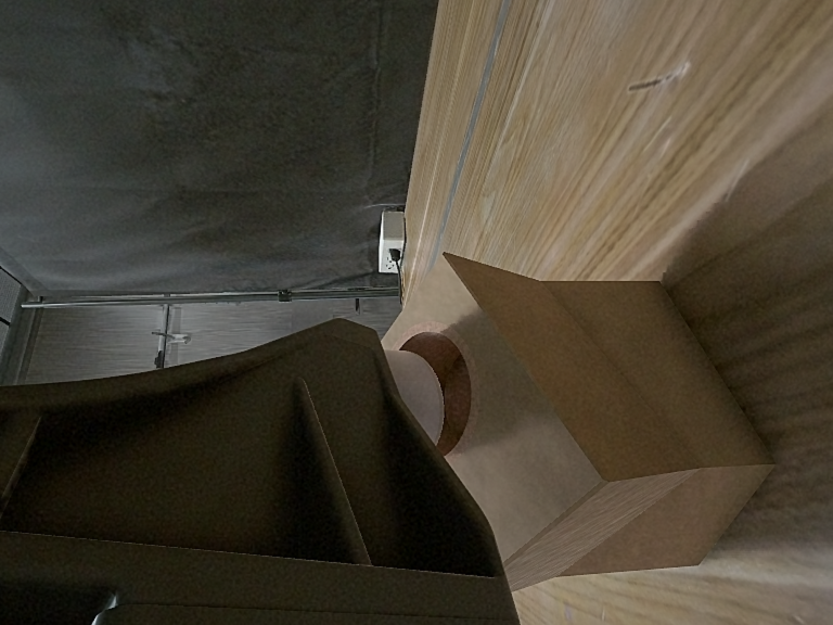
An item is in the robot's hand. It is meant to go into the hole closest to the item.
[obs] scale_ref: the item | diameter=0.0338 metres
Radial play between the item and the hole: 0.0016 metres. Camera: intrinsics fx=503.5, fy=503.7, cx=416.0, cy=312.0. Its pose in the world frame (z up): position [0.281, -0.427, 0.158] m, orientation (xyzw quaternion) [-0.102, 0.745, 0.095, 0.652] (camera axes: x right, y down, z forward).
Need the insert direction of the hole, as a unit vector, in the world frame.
[0.48, 0.29, -0.83]
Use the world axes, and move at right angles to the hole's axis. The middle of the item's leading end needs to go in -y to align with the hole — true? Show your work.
Move down in the image ≈ -3.9 mm, along [-0.43, 0.90, 0.06]
Move away from the camera ≈ -6.4 mm, along [0.76, 0.33, 0.55]
y: -3.9 × 0.9 + -6.4 × 0.33 = -5.6 mm
Answer: Yes
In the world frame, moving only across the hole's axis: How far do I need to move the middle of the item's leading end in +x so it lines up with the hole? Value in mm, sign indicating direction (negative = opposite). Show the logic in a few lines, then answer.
Move down in the image ≈ -3.9 mm, along [-0.43, 0.90, 0.06]
Move away from the camera ≈ -6.4 mm, along [0.76, 0.33, 0.55]
x: -3.9 × -0.43 + -6.4 × 0.76 = -3.2 mm
Answer: -3.2
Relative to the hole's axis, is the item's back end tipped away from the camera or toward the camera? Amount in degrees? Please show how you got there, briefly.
If it were straight, the item would be seen about 50° from end-on
It's seen about 48° from end-on
Its back end leans 50 - 48 = 2° toward the camera, so its leading end points away from the camera
Answer: Toward, 2°
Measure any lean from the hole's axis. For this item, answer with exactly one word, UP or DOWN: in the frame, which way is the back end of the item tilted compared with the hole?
DOWN
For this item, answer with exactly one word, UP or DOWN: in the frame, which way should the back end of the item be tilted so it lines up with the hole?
UP
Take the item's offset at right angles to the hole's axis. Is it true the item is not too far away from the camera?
No
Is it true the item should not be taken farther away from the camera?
Yes
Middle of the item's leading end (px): [404, 407]
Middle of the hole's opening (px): [424, 395]
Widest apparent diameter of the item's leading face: 116 px
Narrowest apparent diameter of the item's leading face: 76 px
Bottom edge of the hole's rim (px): [422, 461]
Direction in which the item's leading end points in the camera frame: [0.73, 0.09, 0.68]
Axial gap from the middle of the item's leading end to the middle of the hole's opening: 1.9 mm
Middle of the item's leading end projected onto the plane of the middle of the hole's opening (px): [409, 408]
